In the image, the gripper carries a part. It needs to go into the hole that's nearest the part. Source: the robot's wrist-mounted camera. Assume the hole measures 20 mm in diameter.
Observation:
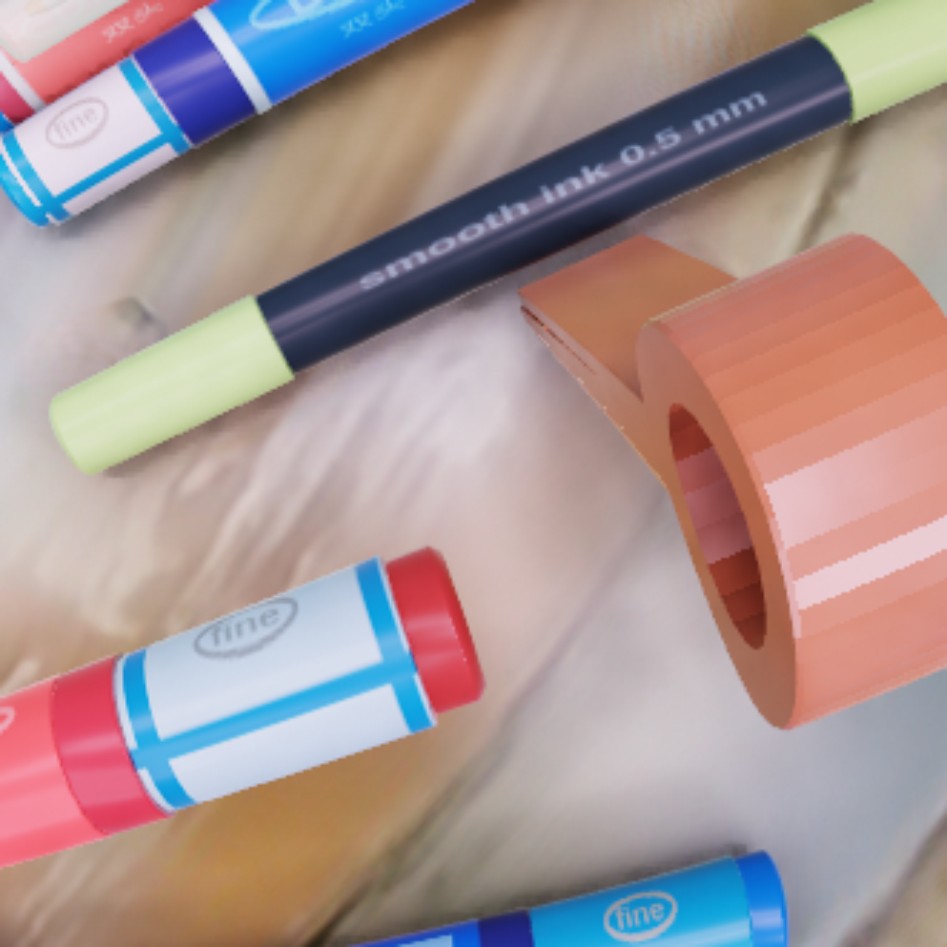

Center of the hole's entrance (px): (718, 525)
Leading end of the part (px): (465, 618)
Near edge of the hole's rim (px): (744, 515)
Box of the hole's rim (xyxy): [668, 403, 766, 648]
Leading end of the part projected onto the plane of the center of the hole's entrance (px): (707, 523)
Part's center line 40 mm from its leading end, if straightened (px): (86, 753)
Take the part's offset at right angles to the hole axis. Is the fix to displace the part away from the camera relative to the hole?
No
